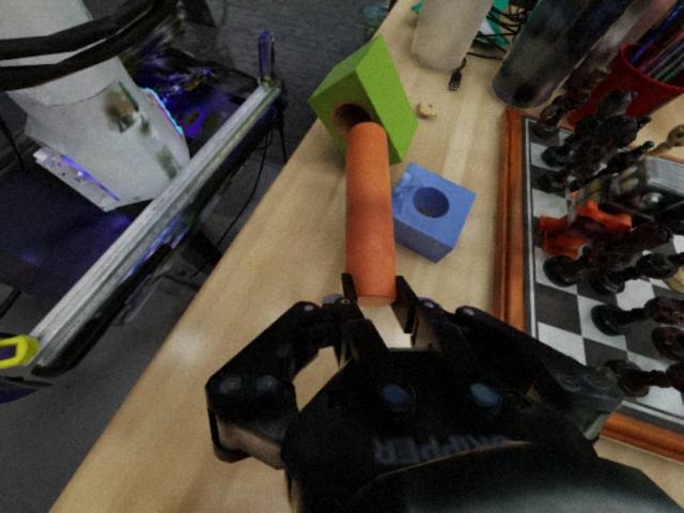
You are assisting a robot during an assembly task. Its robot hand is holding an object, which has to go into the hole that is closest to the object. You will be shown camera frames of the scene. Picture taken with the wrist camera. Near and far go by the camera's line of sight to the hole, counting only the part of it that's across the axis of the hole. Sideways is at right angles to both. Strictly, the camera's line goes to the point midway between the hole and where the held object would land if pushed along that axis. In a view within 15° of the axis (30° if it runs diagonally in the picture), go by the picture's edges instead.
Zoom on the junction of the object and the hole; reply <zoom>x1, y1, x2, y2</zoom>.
<zoom>210, 20, 470, 280</zoom>
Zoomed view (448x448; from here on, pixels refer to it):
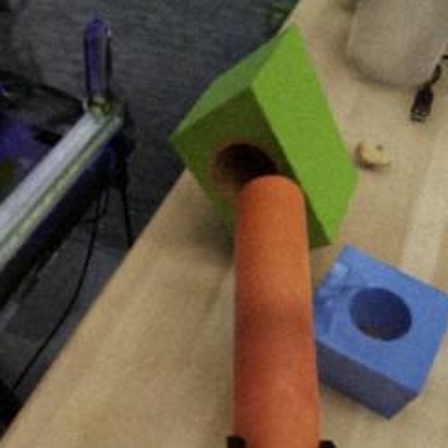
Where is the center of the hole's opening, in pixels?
[246, 180]
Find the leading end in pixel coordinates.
[269, 205]
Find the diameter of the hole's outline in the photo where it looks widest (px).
77
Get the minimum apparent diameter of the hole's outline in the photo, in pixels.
61
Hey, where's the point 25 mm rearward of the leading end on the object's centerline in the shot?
[270, 242]
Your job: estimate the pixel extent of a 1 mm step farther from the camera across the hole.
1.5
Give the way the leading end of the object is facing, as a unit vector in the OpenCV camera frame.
[0.02, -0.92, 0.39]
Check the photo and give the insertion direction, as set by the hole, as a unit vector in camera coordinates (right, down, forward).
[0.39, -0.83, 0.41]
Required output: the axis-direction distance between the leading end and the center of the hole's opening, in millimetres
16
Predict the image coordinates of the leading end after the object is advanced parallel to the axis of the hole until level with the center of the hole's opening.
[280, 186]
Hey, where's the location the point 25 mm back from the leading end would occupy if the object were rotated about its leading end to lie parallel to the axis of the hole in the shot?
[252, 237]
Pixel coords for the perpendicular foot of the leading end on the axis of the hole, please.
[235, 199]
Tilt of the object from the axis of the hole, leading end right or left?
left
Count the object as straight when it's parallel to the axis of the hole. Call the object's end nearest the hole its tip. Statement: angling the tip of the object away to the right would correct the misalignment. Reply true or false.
true
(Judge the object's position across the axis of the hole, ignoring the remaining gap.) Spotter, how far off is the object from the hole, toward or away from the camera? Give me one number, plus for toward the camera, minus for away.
+9 mm
